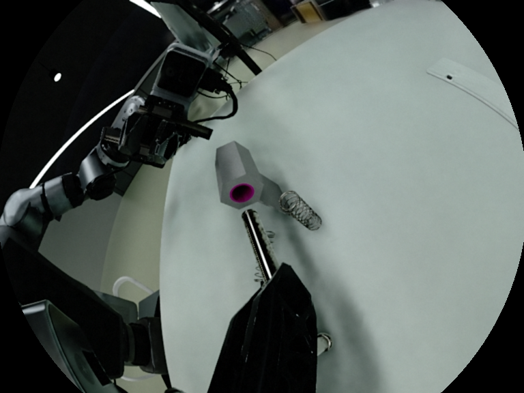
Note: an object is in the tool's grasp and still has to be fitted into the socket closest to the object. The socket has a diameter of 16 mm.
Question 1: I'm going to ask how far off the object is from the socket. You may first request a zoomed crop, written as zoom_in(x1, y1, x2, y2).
zoom_in(180, 170, 290, 280)
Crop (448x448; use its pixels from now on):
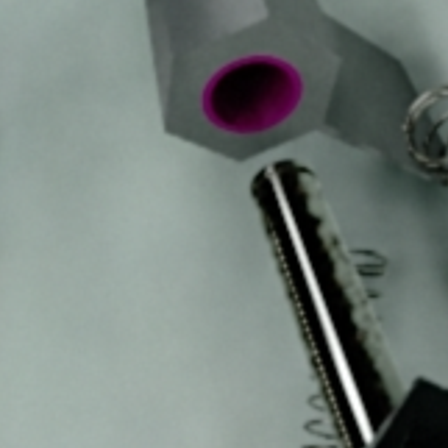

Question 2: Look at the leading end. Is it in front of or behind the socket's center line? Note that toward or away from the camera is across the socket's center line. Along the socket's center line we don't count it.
Behind

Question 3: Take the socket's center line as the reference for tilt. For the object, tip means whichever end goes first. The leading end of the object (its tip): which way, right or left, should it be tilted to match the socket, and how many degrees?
Right, 2°

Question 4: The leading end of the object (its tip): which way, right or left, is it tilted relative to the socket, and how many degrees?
Left, 2°

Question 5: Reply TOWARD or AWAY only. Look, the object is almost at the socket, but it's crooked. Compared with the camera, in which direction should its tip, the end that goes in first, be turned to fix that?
TOWARD

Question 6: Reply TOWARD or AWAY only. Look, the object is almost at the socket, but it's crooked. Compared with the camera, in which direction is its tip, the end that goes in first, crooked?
AWAY

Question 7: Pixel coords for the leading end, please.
[281, 181]

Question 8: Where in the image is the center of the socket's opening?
[252, 95]

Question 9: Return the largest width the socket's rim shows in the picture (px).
87

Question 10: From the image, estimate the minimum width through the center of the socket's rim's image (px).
63

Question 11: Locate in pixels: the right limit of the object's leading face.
[313, 170]

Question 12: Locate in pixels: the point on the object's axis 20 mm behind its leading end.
[314, 267]

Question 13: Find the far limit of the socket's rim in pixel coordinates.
[261, 124]

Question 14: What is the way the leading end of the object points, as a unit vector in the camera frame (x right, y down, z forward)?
[-0.31, -0.63, 0.71]

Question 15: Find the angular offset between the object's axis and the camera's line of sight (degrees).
48

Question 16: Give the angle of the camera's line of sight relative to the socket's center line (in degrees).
44

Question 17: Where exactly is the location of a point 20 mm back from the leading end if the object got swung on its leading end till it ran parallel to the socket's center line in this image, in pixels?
[310, 272]

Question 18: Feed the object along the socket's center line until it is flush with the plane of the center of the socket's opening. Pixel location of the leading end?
[263, 124]
